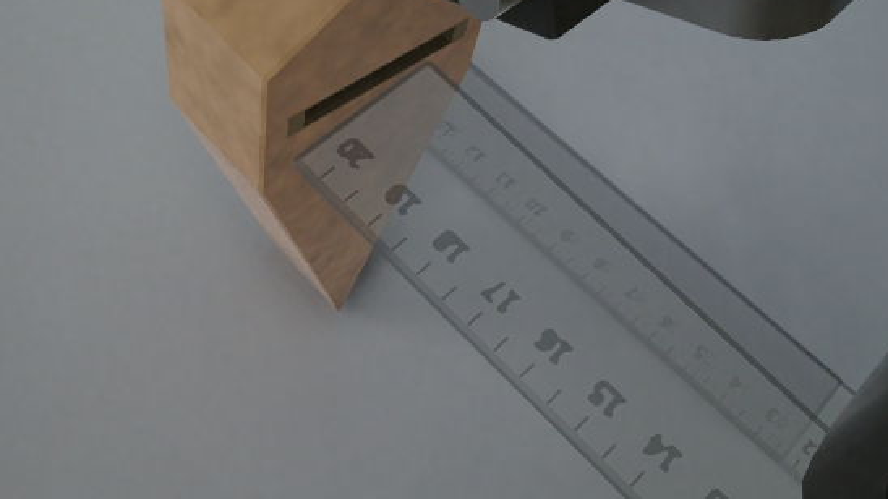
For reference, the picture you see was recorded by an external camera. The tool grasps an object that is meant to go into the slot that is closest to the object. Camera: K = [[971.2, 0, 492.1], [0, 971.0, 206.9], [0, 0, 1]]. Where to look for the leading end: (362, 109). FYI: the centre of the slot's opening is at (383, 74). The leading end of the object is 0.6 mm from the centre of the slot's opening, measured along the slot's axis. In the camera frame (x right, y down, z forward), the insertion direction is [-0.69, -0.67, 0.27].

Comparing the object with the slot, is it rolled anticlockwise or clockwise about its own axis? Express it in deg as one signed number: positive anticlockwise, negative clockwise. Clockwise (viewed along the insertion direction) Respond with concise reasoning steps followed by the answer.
Across its leading end, its midline runs from (291, 162) to (427, 61)
Matched to the slot, that would run from (291, 155) to (426, 68)
So it's rolled about 8° anticlockwise
=> +8
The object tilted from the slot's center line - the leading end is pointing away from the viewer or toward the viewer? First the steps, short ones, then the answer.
Leading end at (362, 109)
50 mm back along its center line: (606, 343)
If it were straight, that would be at (603, 345)
The difference has a component of 2.3 px away from the viewer
At about 0.75 px/mm, that's 2.3 / 0.75 = 3.1 mm
Its tail end leans asin(3.1 / 50) = 4° that way, so its leading end points toward the viewer
=> toward
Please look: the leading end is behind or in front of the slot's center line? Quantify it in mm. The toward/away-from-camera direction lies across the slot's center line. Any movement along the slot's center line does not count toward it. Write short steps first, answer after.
Leading end at (362, 109), slot at (383, 74)
Gap along the axis ≈ 0.6 mm
Pushed straight in, it lands at (359, 107)
Its miss has a component of 6.5 px away from the viewer
Scale that way ≈ 2.96 px/mm
Offset = 6.5 / 2.96 = 2.2 mm
=> behind, 2.2 mm
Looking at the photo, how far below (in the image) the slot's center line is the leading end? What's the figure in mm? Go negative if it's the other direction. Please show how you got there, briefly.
Leading end at (362, 109), slot at (383, 74)
Gap along the axis ≈ 0.6 mm
Pushed straight in, it lands at (359, 107)
Its miss has a component of 40.0 px toward the bottom of the picture
Scale that way ≈ 6.7 px/mm
Offset = 40.0 / 6.7 = 6.0 mm
=> +6.0
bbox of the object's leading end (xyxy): [291, 58, 428, 165]
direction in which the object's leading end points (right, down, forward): [-0.71, -0.67, 0.21]
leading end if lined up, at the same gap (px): (385, 76)
